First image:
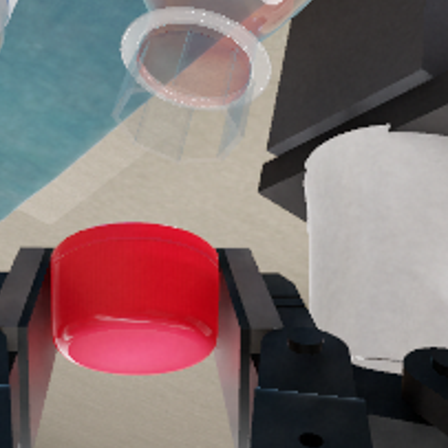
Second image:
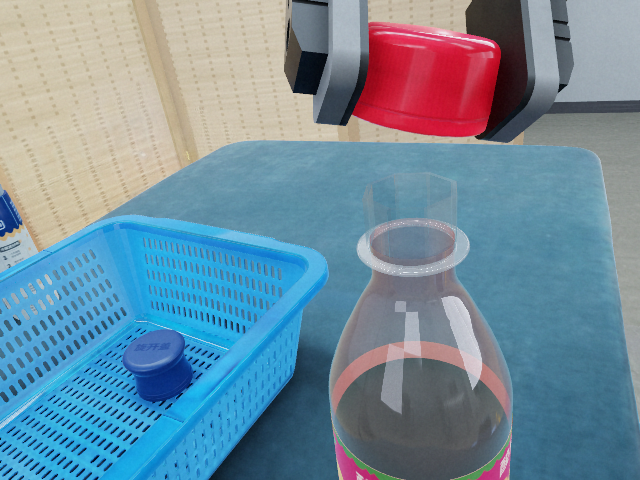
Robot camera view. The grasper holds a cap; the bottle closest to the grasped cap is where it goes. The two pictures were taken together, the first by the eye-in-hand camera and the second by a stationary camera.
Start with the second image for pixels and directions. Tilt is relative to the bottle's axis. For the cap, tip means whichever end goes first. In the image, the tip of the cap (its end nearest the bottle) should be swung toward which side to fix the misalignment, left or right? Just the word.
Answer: right

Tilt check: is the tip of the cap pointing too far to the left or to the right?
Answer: left
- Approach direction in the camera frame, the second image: [0.12, 0.87, 0.48]
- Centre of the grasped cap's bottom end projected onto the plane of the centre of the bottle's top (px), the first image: x=163, y=159

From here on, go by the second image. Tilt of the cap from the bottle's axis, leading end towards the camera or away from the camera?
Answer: Towards

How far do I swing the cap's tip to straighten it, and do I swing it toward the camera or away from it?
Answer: 4°, away from the camera
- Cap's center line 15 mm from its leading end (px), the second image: x=428, y=45

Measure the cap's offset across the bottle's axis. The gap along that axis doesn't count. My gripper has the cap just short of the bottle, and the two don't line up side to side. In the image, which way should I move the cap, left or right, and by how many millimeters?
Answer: Left, 1.2 mm
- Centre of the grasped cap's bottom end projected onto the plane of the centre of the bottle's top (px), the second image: x=415, y=211
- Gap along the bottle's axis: 23.5 mm
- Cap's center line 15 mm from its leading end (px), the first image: x=134, y=337
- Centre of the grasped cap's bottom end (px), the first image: x=134, y=259
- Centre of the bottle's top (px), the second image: x=410, y=189
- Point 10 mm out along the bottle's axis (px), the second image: x=408, y=154
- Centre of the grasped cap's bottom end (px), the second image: x=412, y=116
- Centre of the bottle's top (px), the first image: x=176, y=126

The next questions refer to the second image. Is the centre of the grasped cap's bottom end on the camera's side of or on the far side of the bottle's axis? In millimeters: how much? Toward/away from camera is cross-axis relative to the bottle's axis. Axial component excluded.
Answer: Camera's side, 13.1 mm

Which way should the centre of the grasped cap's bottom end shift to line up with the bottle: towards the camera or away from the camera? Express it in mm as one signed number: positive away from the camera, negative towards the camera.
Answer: 13.1
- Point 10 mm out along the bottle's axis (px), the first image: x=164, y=168

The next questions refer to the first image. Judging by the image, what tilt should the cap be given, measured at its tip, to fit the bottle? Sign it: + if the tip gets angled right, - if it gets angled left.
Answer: 15°

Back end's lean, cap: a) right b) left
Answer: a
